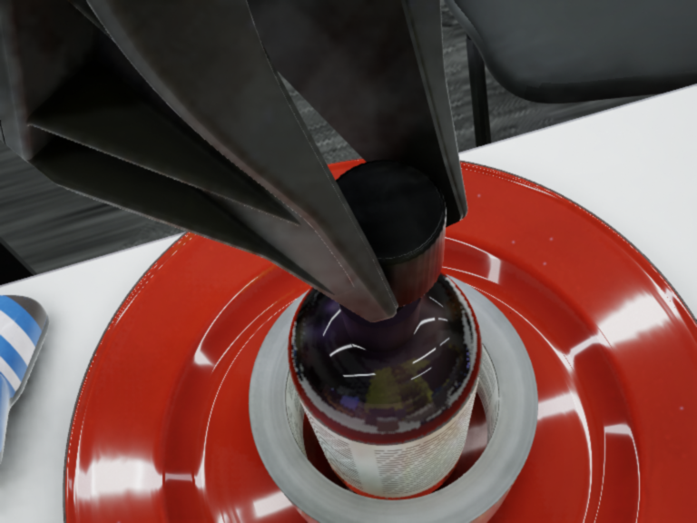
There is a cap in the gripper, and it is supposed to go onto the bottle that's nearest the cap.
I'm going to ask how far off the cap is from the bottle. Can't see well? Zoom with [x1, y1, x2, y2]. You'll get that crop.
[270, 190, 490, 410]
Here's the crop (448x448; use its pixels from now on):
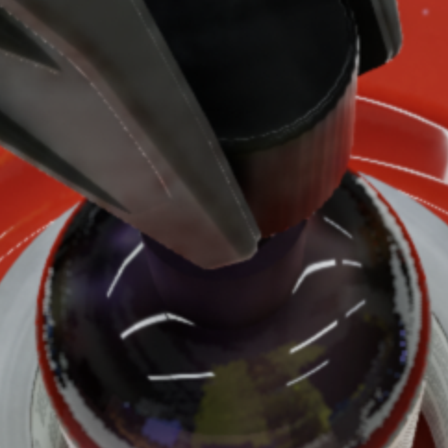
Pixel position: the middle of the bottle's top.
[221, 199]
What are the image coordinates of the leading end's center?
[234, 136]
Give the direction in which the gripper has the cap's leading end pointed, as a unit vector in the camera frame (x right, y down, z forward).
[0.06, 0.48, 0.87]
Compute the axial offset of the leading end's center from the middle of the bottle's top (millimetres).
19.2
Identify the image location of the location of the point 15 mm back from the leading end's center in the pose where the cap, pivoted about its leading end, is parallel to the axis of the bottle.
[230, 68]
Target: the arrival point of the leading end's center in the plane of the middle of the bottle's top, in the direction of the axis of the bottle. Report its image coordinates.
[239, 210]
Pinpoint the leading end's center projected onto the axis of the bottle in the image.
[214, 125]
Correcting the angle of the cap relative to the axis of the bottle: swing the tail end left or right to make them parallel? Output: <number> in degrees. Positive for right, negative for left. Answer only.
-1
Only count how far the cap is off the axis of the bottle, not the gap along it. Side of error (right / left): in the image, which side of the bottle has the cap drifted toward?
Right
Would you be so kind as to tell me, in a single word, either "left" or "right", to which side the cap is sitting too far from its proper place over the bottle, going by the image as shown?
right
